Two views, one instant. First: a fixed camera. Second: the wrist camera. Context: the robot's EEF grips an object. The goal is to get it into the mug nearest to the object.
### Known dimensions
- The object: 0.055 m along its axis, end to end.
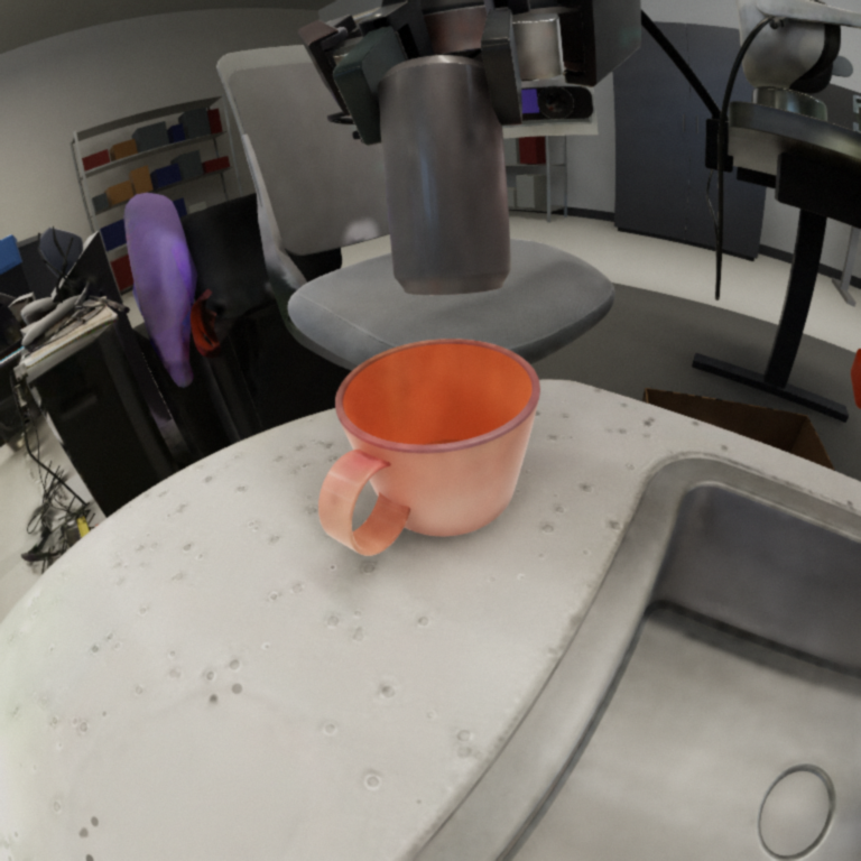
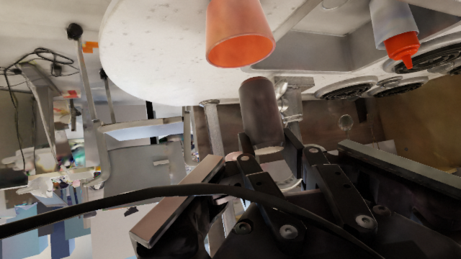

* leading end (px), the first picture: (453, 287)
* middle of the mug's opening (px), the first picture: (436, 382)
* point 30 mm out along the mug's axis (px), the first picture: (424, 278)
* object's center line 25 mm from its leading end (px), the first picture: (446, 186)
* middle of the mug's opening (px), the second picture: (240, 53)
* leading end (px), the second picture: (254, 84)
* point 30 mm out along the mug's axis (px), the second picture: (246, 89)
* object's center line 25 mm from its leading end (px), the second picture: (260, 113)
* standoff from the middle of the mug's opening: 0.027 m
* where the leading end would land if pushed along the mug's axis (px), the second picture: (249, 52)
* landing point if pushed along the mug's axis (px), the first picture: (460, 383)
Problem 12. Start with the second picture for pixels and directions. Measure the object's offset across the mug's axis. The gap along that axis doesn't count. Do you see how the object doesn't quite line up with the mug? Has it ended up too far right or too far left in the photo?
It's ended up too far right.
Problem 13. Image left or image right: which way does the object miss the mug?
Image right
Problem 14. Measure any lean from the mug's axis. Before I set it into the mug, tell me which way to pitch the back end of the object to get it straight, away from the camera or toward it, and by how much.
Away from the camera by 11°
